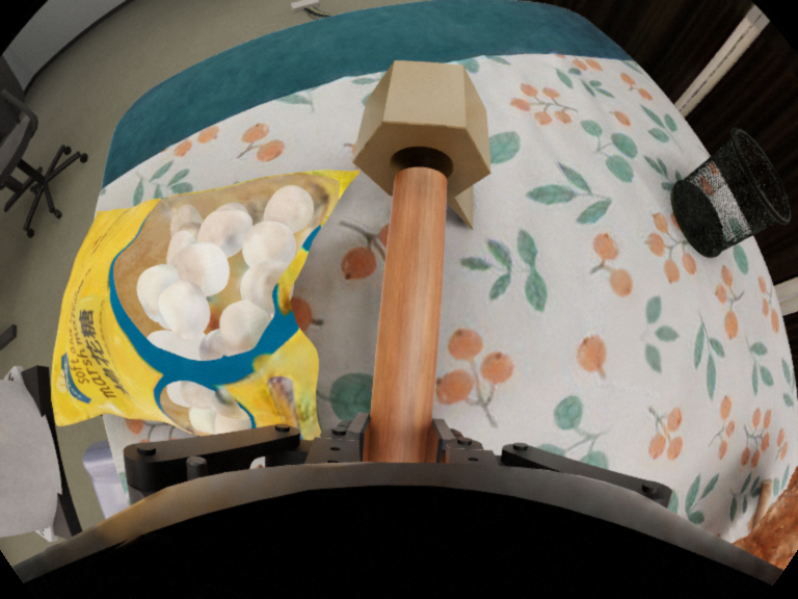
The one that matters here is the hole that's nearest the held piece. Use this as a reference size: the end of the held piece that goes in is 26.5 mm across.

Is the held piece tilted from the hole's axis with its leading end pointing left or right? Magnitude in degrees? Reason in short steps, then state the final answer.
Leading end at [421, 179]
50 mm back along its center line: [413, 277]
If it were straight, that would be at [413, 274]
The difference has a component of 1.0 px right
At about 2.24 px/mm, that's 1.0 / 2.24 = 0.4 mm
Its back end leans asin(0.4 / 50) = 0° that way
Answer: 0°
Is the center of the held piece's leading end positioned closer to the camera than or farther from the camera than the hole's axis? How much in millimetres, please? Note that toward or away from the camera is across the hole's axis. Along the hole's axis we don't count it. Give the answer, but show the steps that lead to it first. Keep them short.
Leading end at [421, 179], hole at [421, 166]
Gap along the axis ≈ 4.3 mm
Pushed straight in, it lands at [421, 173]
Its miss has a component of 6.4 px farther from the camera
Scale that way ≈ 1.19 px/mm
Offset = 6.4 / 1.19 = 5.4 mm
Answer: 5.4 mm farther
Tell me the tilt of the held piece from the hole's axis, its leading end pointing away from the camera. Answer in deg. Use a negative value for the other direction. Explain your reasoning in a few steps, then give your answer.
If it were straight, the held piece would be seen about 55° from end-on
It's seen about 61° from end-on
Its back end leans 61 - 55 = 6° farther from the camera, so its leading end points closer to the camera
Answer: -6
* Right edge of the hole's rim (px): [453, 169]
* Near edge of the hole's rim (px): [423, 145]
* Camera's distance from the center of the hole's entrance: 16.3 cm
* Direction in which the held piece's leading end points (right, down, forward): [0.08, -0.99, 0.13]
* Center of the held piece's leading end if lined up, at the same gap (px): [421, 173]
